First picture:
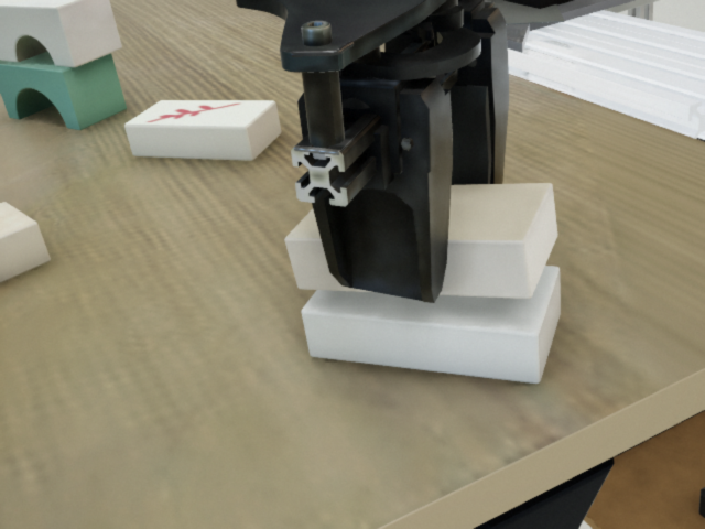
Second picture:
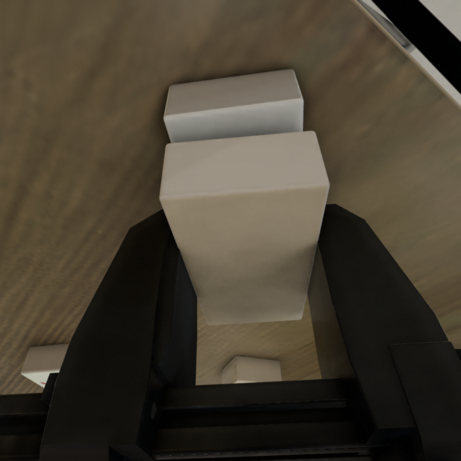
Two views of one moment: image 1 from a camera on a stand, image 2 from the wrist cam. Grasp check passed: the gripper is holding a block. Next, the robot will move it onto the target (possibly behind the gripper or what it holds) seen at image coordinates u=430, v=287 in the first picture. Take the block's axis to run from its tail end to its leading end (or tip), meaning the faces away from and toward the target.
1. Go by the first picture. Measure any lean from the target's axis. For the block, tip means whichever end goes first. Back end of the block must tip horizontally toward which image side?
Right
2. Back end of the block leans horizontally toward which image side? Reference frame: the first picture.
Left
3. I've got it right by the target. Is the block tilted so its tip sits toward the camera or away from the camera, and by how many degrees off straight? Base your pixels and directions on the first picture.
Tip toward the camera, 2°
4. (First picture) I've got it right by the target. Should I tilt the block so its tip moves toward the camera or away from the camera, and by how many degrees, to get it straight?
Tip away from the camera, 2°
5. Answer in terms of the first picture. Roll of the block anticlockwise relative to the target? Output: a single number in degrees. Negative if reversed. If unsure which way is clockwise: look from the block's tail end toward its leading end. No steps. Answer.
-3
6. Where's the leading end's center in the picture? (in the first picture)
x=426, y=263
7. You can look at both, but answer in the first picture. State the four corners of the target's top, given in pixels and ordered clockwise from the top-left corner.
x=342, y=250, x=561, y=264, x=540, y=334, x=299, y=310
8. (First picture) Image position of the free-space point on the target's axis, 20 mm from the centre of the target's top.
x=423, y=217
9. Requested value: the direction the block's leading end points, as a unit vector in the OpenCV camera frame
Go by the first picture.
[0.21, 0.86, 0.46]
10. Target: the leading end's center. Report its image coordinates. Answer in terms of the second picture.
x=246, y=227
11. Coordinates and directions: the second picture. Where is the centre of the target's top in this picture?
x=246, y=207
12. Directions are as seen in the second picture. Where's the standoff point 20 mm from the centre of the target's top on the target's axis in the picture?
x=250, y=266
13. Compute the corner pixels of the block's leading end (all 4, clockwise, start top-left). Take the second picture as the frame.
x=164, y=142, x=315, y=128, x=295, y=277, x=207, y=283
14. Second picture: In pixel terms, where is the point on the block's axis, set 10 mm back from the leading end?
x=249, y=259
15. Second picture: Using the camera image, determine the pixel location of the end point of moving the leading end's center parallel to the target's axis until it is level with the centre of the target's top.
x=245, y=208
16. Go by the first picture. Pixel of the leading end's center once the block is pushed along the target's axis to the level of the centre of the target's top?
x=429, y=287
